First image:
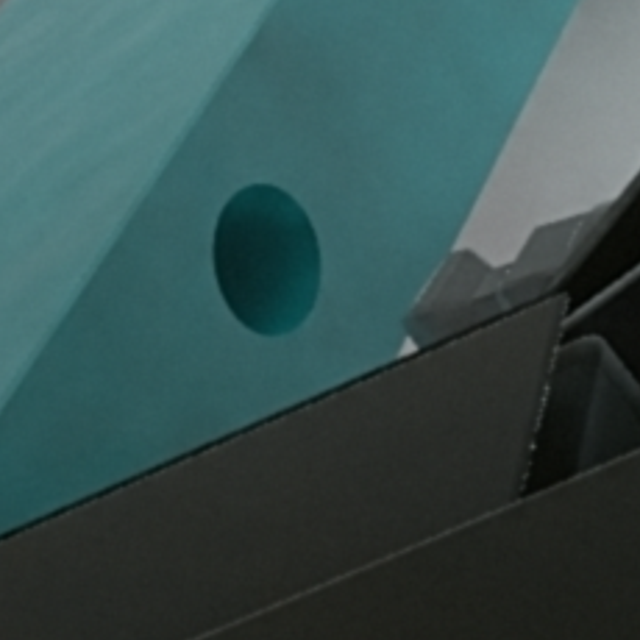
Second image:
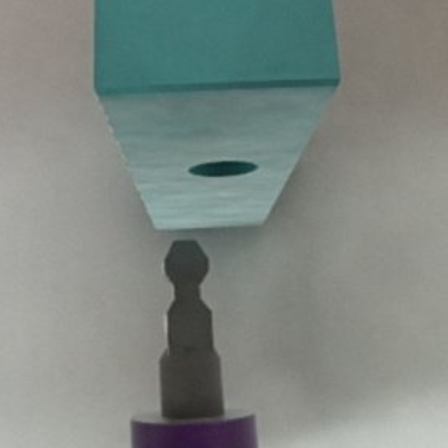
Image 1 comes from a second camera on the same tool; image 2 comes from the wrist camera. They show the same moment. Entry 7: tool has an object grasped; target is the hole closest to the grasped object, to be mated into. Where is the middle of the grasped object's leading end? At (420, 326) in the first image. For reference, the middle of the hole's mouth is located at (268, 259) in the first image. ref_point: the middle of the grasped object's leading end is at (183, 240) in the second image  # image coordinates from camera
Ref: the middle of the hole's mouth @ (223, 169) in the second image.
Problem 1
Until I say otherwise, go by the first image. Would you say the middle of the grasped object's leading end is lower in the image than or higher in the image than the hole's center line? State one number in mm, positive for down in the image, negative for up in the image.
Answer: 7.3

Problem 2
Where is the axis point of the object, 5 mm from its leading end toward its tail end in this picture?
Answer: (477, 309)

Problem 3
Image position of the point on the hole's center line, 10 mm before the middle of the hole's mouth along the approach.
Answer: (378, 225)

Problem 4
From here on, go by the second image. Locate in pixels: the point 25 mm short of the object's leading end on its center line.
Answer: (192, 415)

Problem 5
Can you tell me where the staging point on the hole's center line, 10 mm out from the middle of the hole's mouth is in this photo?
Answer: (226, 234)

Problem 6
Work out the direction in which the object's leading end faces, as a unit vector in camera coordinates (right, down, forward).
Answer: [-0.05, -0.97, 0.23]

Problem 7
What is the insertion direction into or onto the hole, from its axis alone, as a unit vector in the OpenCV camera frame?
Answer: [-0.05, -0.97, 0.23]

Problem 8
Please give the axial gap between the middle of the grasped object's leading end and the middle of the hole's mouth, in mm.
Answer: 11.1 mm

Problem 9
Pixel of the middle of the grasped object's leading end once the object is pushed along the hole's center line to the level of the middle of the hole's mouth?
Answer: (180, 165)

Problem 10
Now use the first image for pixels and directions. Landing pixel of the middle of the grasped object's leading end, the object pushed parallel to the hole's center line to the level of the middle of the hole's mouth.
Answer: (296, 361)

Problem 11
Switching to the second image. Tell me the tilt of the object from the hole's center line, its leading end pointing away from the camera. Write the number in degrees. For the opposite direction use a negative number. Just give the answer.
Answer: 0

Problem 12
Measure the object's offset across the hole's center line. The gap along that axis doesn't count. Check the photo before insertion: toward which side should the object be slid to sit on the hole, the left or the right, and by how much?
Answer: The right, 6.3 mm

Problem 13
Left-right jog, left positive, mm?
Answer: -6.3 mm
